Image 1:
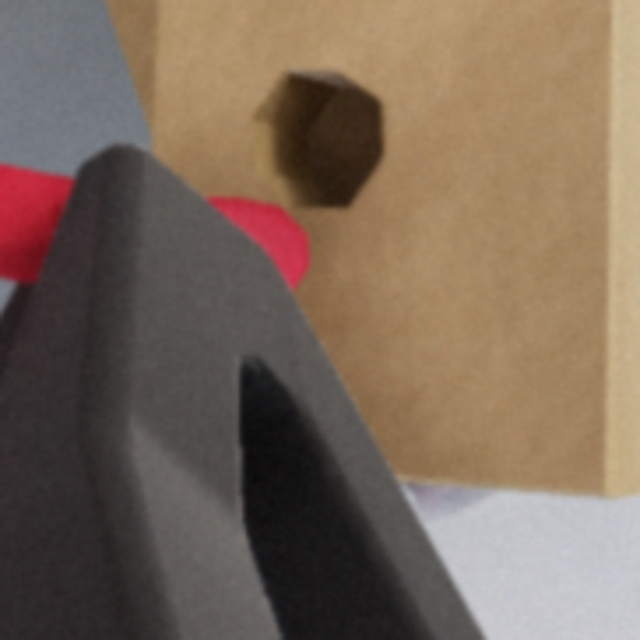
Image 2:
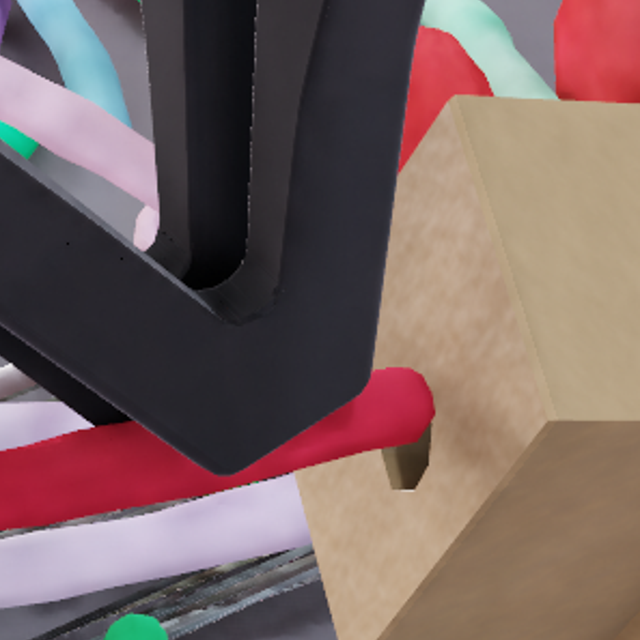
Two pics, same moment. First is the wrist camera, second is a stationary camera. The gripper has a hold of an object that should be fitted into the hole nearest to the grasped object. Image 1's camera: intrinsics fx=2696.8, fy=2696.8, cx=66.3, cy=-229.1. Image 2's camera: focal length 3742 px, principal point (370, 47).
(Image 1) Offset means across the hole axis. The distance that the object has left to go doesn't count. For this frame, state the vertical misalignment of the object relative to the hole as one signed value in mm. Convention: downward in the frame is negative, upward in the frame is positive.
-7.6 mm
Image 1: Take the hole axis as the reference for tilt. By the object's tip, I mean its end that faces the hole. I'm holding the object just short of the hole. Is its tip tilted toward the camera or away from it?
Toward the camera.
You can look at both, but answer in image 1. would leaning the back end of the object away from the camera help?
no
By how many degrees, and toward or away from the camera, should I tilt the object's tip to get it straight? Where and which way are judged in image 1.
10.6 degrees, away from the camera.
